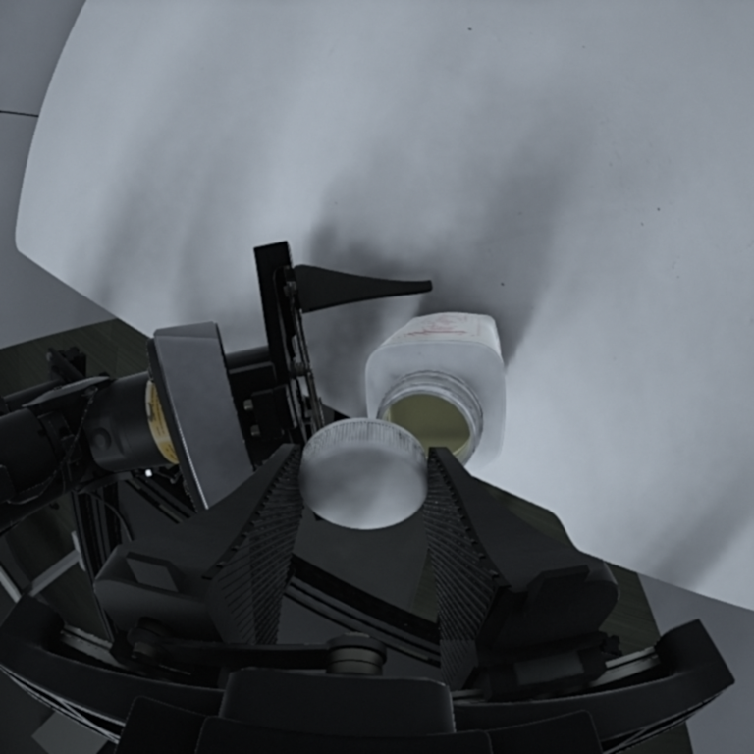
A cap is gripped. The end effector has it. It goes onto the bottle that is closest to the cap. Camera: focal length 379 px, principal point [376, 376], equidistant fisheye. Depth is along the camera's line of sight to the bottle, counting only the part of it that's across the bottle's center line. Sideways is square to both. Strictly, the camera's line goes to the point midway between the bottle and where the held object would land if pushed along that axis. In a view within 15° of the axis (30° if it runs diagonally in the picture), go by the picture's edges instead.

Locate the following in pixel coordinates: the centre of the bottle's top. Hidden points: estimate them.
[423, 438]
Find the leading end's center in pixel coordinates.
[364, 466]
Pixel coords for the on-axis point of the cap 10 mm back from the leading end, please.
[363, 489]
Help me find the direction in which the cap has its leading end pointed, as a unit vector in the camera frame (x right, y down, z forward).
[0.00, -0.52, 0.85]
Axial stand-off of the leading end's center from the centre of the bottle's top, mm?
16 mm
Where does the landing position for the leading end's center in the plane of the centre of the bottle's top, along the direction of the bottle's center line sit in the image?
[378, 444]
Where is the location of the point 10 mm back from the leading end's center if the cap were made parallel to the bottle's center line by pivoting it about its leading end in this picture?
[354, 482]
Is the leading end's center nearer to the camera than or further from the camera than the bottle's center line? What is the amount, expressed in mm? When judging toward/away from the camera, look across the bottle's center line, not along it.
10 mm further
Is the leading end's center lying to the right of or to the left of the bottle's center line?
Left
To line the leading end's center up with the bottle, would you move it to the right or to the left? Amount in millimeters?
13 mm right
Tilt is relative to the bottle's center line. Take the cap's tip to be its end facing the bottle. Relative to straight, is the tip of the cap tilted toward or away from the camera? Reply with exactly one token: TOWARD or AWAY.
TOWARD
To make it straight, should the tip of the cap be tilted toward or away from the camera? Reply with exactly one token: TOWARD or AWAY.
AWAY
